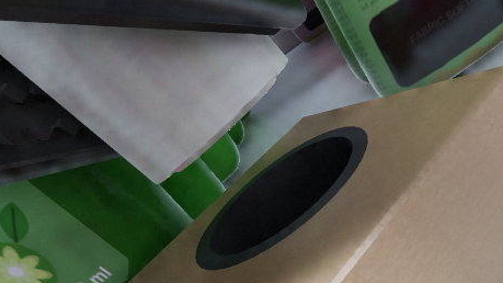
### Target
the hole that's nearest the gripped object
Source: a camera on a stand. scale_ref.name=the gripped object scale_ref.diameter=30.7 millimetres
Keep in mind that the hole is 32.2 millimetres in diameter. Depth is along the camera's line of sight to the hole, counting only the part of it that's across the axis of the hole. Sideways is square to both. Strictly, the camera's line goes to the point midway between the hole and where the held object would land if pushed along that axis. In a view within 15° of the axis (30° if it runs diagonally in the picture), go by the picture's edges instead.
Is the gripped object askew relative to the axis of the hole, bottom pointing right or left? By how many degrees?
5 deg right
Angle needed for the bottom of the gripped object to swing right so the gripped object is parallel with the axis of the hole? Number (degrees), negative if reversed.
-5
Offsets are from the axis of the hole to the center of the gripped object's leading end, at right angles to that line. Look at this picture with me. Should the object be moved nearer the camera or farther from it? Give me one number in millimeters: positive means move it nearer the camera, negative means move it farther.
+3.0 mm
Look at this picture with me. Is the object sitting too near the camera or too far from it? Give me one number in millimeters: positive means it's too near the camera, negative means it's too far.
-3.0 mm
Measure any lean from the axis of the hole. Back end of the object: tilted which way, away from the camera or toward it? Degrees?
Away from the camera, 4°
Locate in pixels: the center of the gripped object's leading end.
[227, 125]
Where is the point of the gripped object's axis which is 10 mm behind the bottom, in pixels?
[177, 76]
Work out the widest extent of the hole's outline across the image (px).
177
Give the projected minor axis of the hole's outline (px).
56
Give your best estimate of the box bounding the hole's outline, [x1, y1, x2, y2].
[209, 136, 352, 255]
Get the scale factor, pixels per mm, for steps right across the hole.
5.4
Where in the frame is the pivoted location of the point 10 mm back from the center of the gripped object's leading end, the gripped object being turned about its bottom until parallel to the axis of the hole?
[182, 72]
